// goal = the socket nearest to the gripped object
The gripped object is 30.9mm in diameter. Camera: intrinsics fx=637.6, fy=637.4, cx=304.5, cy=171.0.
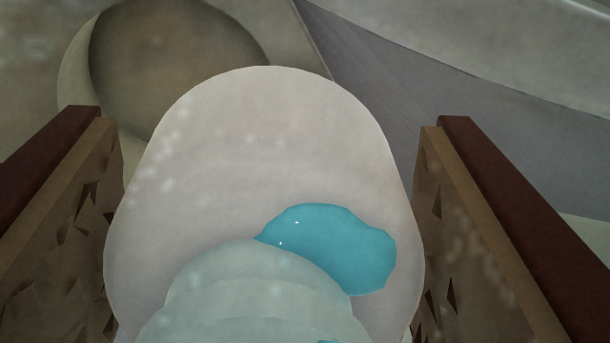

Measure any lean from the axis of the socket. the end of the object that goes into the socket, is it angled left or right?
right
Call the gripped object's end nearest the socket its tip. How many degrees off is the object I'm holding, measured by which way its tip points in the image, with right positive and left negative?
4°
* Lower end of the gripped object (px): (269, 187)
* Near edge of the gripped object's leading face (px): (286, 66)
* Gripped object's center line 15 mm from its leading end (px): (266, 252)
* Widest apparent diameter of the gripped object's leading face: 250 px
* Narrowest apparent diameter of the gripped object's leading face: 224 px
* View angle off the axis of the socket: 20 degrees
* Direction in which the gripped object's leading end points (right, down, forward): [-0.03, -0.42, 0.91]
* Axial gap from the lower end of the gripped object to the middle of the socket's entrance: 29 mm
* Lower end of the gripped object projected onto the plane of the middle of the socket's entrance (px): (261, 110)
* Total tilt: 4 degrees
